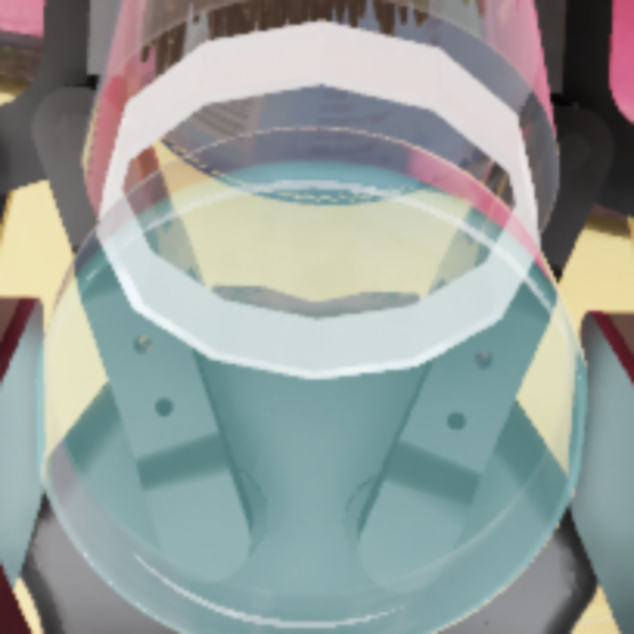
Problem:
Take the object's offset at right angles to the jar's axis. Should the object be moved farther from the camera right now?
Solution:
No
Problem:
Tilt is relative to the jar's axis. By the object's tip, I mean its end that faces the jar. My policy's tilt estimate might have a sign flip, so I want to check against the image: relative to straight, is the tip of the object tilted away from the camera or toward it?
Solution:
The tip is tilted away from the camera.
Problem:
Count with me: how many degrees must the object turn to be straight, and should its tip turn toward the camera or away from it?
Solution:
24 degrees, toward the camera.
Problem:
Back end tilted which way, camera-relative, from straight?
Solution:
Toward the camera.
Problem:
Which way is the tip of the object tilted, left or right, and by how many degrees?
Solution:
Left, 2 degrees
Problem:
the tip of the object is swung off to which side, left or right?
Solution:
left
